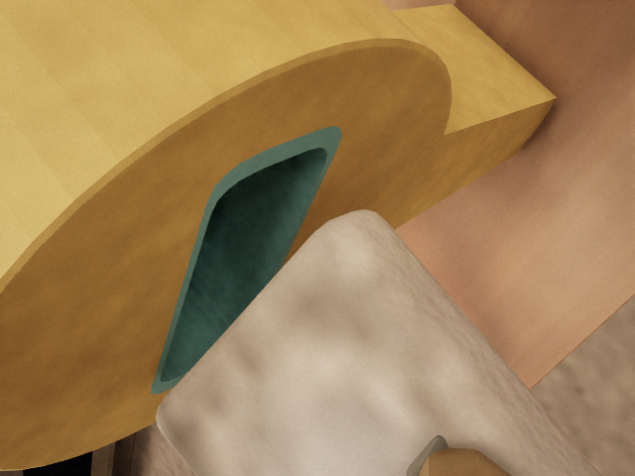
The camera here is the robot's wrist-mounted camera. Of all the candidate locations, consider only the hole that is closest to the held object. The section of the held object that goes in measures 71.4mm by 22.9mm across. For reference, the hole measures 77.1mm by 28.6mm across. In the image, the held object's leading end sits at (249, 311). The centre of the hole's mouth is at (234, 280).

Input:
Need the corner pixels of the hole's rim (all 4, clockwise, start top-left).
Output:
(220, 185), (337, 138), (243, 340), (153, 391)

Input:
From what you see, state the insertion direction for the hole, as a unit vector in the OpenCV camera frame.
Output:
[-0.63, -0.71, 0.32]

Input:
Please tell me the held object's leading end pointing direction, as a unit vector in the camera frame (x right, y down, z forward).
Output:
[-0.64, -0.75, 0.20]

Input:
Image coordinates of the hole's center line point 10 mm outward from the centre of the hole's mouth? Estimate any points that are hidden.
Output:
(261, 314)

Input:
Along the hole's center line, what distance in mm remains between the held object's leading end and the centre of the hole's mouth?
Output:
8.5 mm

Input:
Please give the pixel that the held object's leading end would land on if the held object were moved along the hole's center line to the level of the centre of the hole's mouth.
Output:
(225, 282)

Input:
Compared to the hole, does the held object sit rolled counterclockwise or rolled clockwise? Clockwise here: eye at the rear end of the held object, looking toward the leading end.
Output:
clockwise

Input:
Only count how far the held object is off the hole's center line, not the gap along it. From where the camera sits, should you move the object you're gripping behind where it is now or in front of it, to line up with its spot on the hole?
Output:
Behind

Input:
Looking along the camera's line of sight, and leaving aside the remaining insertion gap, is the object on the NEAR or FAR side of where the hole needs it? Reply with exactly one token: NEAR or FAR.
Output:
NEAR

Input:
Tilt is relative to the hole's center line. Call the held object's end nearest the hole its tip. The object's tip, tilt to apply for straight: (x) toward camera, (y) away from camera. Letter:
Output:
y
